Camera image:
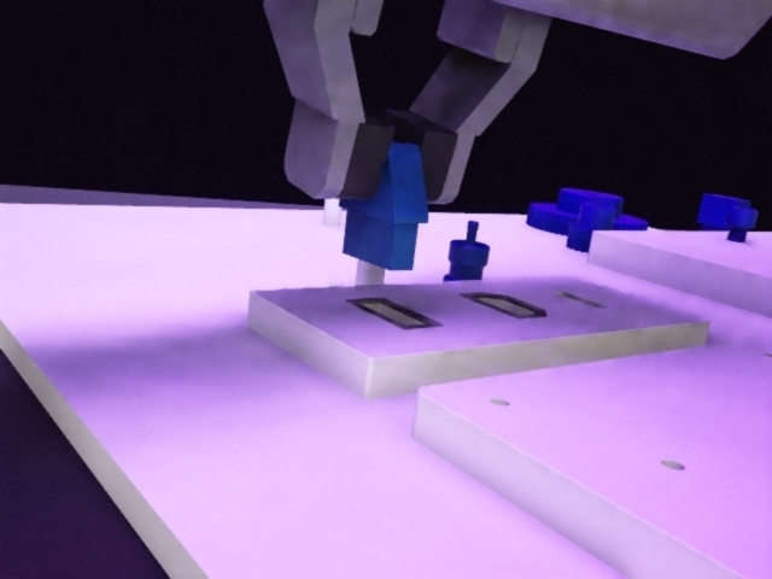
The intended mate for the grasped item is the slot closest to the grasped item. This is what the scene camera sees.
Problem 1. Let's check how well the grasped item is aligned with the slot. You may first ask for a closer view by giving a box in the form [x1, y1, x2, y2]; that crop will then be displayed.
[220, 120, 460, 360]
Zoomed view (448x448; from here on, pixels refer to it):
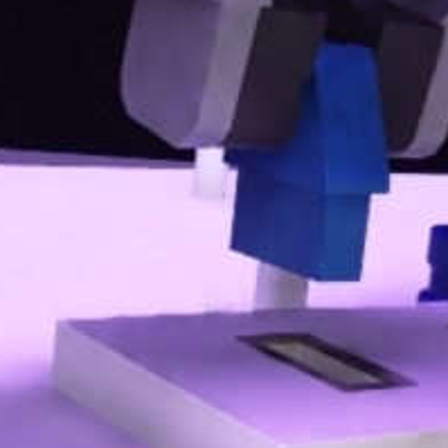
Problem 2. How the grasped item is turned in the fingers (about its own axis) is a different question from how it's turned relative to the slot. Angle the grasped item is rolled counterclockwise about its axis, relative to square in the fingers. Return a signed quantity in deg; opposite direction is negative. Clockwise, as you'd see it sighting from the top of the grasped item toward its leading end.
1
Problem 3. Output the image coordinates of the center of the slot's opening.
[323, 360]
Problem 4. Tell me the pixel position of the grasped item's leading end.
[293, 264]
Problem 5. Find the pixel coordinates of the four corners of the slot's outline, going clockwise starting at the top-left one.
[254, 340], [301, 337], [396, 380], [347, 385]
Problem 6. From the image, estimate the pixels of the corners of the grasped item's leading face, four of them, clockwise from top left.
[228, 249], [270, 248], [361, 281], [318, 282]
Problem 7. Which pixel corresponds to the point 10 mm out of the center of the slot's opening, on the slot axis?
[333, 281]
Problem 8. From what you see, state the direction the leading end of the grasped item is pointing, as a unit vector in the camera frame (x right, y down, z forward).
[-0.11, 0.97, 0.22]
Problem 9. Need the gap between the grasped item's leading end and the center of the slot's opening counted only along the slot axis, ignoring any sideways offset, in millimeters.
12
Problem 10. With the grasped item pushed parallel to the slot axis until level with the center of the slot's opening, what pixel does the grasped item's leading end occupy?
[281, 356]
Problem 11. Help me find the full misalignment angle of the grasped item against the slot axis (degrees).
1
